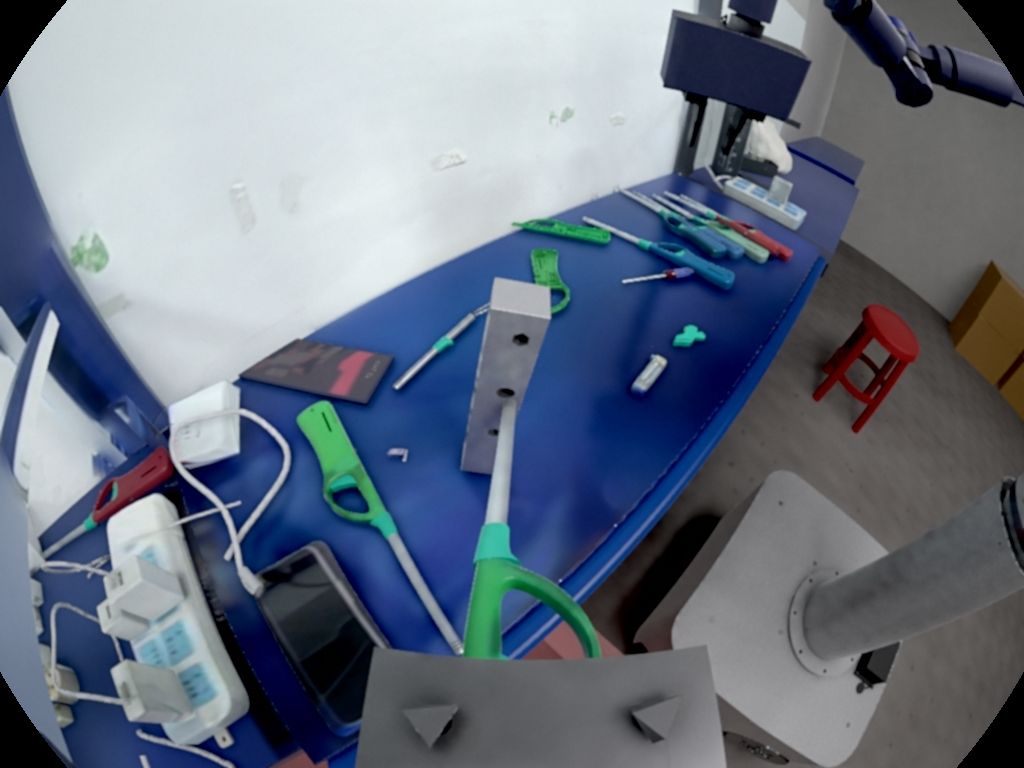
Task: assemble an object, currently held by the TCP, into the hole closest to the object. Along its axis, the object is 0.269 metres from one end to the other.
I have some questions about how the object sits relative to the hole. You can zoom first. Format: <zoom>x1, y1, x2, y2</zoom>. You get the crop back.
<zoom>470, 370, 570, 470</zoom>
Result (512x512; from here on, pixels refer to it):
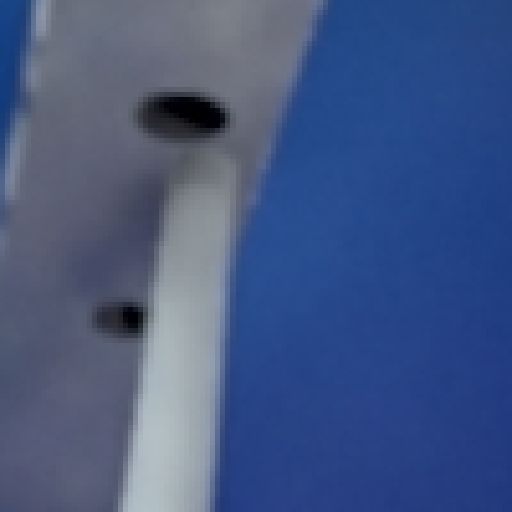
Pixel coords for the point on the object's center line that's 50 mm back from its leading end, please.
x=191, y=404
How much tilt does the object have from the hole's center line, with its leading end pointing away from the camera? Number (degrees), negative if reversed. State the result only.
23.7
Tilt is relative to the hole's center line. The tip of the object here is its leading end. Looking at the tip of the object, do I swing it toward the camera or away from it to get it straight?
Toward
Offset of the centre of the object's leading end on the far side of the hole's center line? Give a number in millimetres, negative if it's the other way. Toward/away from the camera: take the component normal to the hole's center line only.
1.8
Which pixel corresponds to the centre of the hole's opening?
x=183, y=117
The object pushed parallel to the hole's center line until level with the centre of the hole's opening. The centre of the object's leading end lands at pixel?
x=206, y=128
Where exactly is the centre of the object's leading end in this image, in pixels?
x=204, y=167
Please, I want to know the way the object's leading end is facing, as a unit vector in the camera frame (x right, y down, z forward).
[0.02, -0.45, 0.89]
